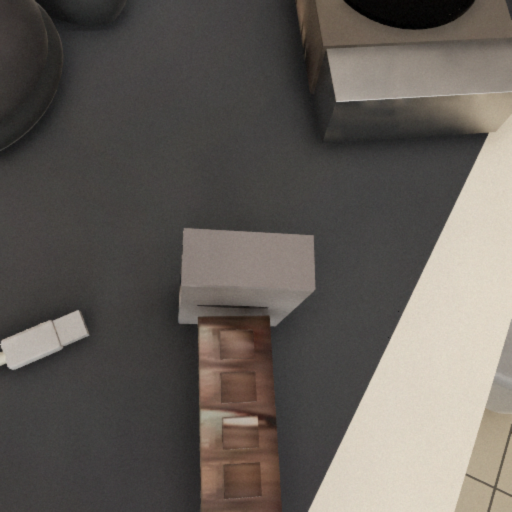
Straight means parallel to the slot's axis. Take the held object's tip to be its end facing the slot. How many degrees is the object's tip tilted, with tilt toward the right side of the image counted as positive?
-3.1°
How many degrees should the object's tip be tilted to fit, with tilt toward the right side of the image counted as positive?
3.1°
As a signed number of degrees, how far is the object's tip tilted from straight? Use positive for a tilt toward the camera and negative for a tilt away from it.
-2.1°
